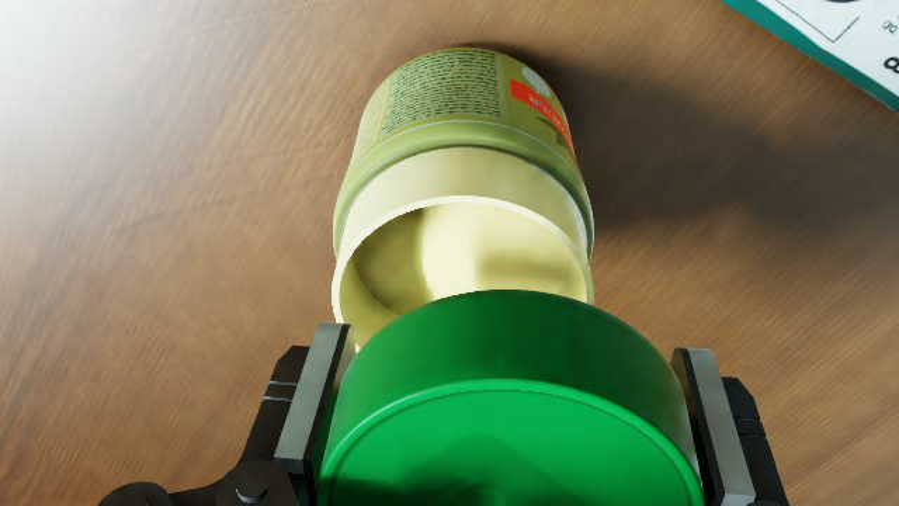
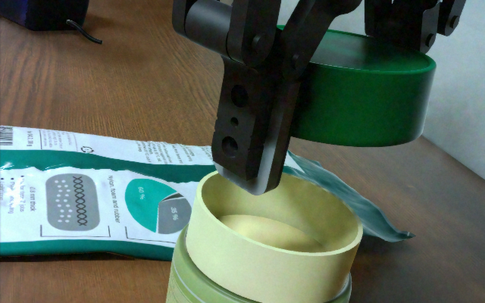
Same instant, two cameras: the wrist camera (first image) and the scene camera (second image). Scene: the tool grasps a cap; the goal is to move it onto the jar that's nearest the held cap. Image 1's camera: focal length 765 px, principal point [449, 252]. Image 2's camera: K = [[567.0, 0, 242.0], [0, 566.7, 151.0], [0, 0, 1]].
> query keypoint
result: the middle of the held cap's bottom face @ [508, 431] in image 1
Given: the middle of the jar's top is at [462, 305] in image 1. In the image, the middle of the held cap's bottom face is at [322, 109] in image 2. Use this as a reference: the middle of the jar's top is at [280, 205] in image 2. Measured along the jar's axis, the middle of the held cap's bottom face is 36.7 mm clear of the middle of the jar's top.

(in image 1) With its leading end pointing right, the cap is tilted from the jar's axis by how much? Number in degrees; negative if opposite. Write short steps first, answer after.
Leading end at [508, 431]
10 mm back along its center line: [507, 470]
If it were straight, that would be at [510, 473]
The difference has a component of 2.9 px left
At about 5.37 px/mm, that's 2.9 / 5.37 = 0.5 mm
Its rear end leans asin(0.5 / 10) = 3° that way, so its leading end points right
Answer: +3

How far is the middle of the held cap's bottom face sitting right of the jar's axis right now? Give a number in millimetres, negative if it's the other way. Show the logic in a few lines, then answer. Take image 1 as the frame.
Leading end at [508, 431], jar at [462, 305]
Gap along the axis ≈ 36.7 mm
Pushed straight on, it lands at [502, 307]
Its miss has a component of 39.7 px right
Scale that way ≈ 4.25 px/mm
Offset = 39.7 / 4.25 = 9.3 mm
Answer: +9.3

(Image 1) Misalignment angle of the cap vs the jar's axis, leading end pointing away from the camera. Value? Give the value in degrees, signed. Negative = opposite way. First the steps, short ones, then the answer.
If it were straight, the cap would be seen about 50° from end-on
It's seen about 45° from end-on
Its rear end leans 50 - 45 = 5° closer to the camera, so its leading end points farther from the camera
Answer: +5
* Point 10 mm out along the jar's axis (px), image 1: [462, 334]
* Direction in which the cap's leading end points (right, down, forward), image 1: [0.08, -0.53, 0.84]
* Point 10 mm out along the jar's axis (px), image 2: [287, 181]
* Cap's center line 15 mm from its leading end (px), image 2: [330, 67]
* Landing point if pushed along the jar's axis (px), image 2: [295, 200]

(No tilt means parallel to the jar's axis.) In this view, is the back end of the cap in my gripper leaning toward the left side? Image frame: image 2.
Yes
